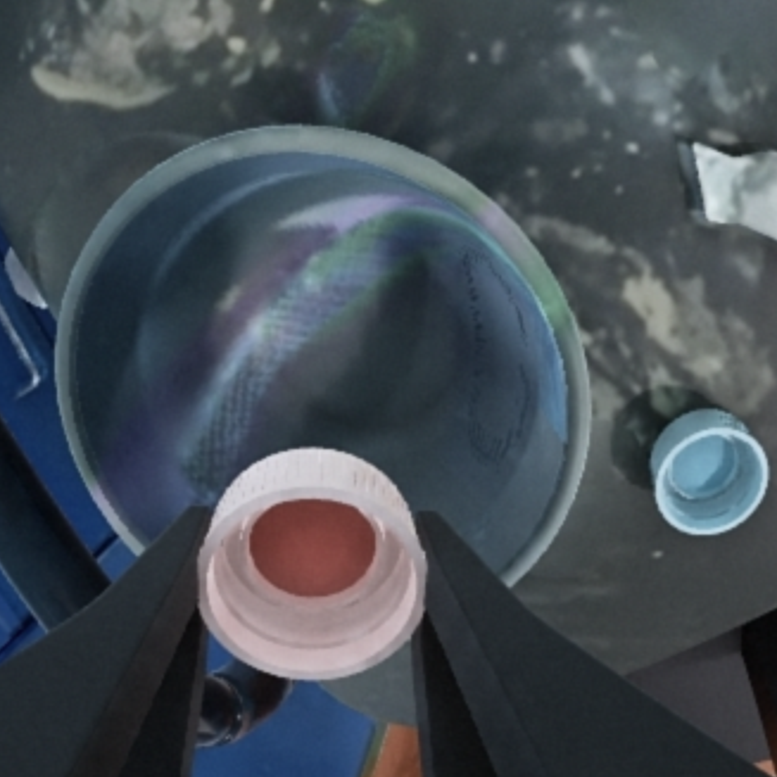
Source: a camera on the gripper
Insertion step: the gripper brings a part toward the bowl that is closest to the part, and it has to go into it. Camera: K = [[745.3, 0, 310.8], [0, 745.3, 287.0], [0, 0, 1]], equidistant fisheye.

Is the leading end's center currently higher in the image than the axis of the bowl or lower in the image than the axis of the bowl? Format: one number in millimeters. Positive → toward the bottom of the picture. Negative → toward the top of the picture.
4.8
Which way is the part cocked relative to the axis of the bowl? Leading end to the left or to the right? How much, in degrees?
15.5° left
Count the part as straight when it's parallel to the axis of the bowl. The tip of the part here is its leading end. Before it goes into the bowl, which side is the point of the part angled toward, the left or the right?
It's angled toward the left.
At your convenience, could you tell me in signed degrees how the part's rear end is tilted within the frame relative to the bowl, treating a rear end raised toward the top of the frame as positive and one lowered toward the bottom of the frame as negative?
+3.5°
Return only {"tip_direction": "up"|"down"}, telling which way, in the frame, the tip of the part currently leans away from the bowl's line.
{"tip_direction": "down"}
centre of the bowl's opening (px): [293, 422]
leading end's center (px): [312, 535]
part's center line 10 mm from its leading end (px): [312, 568]
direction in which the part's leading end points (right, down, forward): [0.01, -0.16, 0.99]
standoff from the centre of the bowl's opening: 31.2 mm
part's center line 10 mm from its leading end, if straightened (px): [293, 570]
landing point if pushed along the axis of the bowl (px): [358, 452]
